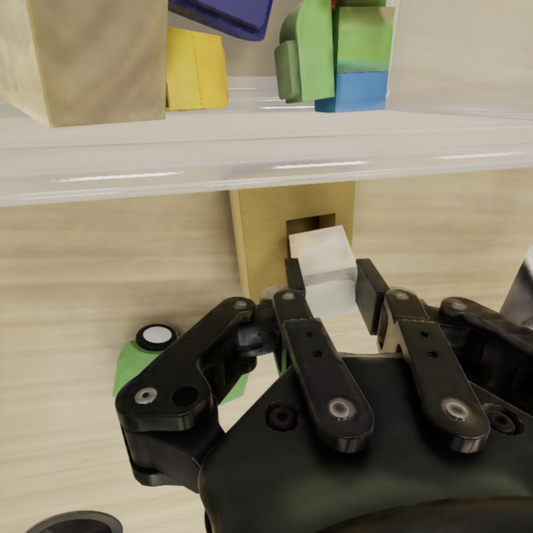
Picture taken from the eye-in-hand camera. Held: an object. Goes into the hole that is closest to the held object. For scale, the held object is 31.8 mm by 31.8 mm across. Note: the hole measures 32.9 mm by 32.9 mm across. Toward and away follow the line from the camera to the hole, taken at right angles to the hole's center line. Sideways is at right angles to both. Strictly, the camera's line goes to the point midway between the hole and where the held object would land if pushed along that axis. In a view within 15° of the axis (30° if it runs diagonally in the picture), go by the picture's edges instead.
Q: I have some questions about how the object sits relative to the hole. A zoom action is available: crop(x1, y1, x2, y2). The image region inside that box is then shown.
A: crop(250, 190, 390, 330)
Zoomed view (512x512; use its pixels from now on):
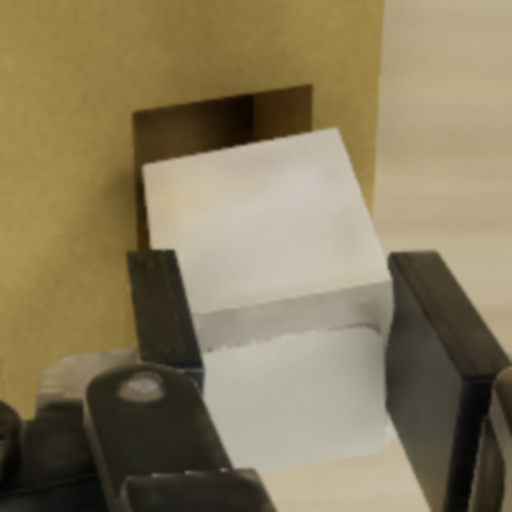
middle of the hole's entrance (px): [224, 187]
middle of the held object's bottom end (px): [250, 222]
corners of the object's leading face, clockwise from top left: [141, 164], [337, 126], [350, 276], [173, 307]
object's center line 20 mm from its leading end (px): [267, 299]
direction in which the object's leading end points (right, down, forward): [-0.01, -0.64, 0.77]
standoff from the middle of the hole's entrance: 10 mm
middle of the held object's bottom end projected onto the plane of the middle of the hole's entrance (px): [228, 201]
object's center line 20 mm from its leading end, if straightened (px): [301, 271]
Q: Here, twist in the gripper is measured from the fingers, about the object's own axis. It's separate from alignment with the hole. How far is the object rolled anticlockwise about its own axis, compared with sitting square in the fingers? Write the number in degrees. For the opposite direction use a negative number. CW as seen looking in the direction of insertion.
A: 12
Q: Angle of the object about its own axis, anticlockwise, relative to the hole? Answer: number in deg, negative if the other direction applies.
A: 11
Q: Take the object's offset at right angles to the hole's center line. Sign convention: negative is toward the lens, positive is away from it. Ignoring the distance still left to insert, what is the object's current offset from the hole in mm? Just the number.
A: 3
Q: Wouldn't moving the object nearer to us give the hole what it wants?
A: Yes
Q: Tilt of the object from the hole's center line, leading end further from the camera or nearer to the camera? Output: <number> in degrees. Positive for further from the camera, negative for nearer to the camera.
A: 0
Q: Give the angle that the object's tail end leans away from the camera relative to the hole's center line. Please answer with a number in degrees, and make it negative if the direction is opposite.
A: 0
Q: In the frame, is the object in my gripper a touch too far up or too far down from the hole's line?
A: down
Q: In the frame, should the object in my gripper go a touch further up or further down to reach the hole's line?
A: up
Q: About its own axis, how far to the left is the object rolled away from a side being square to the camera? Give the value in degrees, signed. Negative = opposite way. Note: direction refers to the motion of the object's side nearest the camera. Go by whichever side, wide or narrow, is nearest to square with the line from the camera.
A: -3
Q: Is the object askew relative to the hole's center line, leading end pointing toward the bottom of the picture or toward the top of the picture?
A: up
